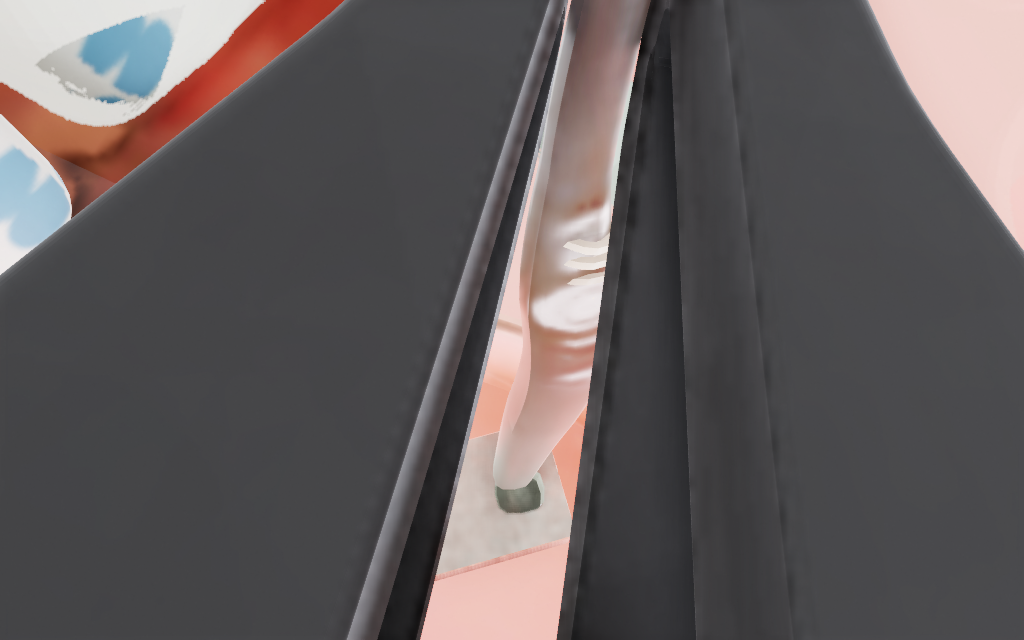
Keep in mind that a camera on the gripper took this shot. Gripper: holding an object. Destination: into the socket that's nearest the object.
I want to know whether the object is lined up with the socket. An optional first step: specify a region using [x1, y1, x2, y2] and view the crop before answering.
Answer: [460, 410, 580, 530]
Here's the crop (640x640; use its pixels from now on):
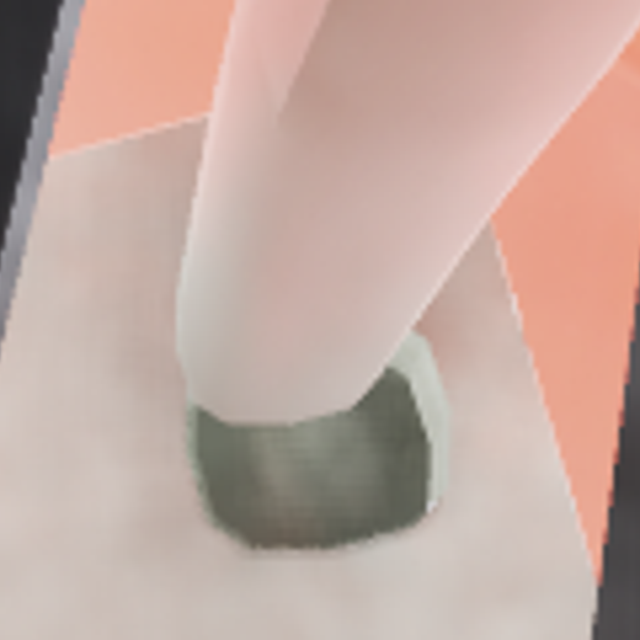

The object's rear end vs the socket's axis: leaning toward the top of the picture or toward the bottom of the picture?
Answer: up

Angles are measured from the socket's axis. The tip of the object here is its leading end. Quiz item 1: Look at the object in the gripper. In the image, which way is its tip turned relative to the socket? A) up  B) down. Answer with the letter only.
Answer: B

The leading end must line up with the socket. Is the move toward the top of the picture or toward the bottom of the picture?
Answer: down

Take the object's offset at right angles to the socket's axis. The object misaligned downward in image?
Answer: No
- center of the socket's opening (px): [317, 430]
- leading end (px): [278, 334]
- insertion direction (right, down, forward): [-0.04, 0.29, 0.96]
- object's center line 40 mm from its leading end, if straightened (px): [329, 159]
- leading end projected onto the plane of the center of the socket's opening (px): [273, 352]
